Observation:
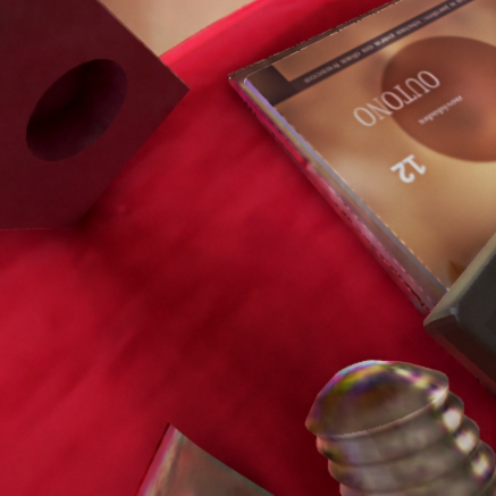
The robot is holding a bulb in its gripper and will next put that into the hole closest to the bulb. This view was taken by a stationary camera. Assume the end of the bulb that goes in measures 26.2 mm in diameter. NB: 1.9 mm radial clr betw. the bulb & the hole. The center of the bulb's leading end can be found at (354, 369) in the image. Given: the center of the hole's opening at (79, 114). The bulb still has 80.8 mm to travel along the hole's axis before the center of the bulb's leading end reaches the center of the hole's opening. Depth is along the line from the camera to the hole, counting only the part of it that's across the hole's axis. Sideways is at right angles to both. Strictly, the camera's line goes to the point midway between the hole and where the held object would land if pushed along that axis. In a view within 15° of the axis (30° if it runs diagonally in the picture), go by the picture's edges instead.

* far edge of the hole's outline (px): (101, 135)
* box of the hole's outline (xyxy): [26, 58, 126, 161]
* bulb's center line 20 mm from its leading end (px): (415, 477)
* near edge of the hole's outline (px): (50, 86)
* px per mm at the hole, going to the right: 4.1
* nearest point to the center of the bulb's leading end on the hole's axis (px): (339, 386)
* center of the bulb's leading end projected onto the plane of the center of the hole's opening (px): (95, 105)
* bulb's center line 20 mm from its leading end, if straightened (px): (444, 461)
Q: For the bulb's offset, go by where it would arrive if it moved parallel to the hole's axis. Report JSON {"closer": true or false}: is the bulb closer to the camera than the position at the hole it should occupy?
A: {"closer": false}
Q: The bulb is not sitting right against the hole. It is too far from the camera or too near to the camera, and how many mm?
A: Too far from the camera, by 2 mm.
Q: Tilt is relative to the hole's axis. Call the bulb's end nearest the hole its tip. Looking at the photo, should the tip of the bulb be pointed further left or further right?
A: It should be pointed further left.
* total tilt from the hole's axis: 16 degrees
